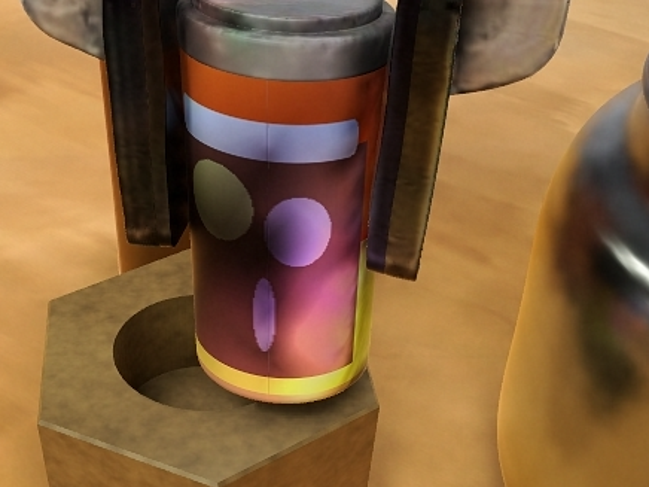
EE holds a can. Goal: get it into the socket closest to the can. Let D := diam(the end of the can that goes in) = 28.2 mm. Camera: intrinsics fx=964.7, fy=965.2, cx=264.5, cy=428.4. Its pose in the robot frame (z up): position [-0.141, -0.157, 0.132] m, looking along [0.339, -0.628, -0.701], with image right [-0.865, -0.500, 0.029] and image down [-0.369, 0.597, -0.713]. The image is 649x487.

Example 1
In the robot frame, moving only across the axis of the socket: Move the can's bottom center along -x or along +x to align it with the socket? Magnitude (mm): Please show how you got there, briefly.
Move right ≈ -12.5 mm, along [-0.86, -0.50, 0.00]
Move farther from the camera ≈ 4.4 mm, along [0.50, -0.86, 0.00]
x: -12.5 × -0.86 + 4.4 × 0.5 = 13.0 mm
=> +x, 13.0 mm
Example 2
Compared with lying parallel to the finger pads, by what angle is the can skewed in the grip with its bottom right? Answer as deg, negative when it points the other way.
-1
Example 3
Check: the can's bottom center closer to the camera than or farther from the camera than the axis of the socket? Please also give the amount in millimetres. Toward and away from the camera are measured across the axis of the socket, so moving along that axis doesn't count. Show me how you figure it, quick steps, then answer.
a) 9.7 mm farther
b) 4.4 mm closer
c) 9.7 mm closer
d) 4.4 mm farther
Bottom at [281, 357], socket at [205, 348]
Gap along the axis ≈ 2.1 mm
Pushed straight in, it lands at [280, 367]
Its miss has a component of 17.4 px closer to the camera
Scale that way ≈ 3.94 px/mm
Offset = 17.4 / 3.94 = 4.4 mm
=> b
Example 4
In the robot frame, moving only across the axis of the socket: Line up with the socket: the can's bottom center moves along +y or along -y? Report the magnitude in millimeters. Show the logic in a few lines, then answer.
Move right ≈ -12.5 mm, along [-0.86, -0.50, 0.00]
Move farther from the camera ≈ 4.4 mm, along [0.50, -0.86, 0.00]
y: -12.5 × -0.5 + 4.4 × -0.86 = 2.5 mm
=> +y, 2.5 mm
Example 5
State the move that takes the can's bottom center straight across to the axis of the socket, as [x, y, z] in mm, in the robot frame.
[13.0, 2.5, 0.0]
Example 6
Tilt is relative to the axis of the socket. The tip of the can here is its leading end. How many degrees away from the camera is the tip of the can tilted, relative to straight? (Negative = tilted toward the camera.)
-5°
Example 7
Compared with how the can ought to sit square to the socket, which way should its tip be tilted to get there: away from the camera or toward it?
Away from the camera
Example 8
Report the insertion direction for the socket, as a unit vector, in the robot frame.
[0.00, 0.00, -1.00]
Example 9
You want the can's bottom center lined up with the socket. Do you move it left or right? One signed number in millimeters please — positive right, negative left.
-12.5
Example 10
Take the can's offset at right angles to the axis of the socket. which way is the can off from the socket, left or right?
right
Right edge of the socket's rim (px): [297, 350]
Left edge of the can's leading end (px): [195, 355]
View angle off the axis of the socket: 50°
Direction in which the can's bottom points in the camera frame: [-0.04, 0.78, 0.63]
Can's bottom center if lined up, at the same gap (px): [205, 338]
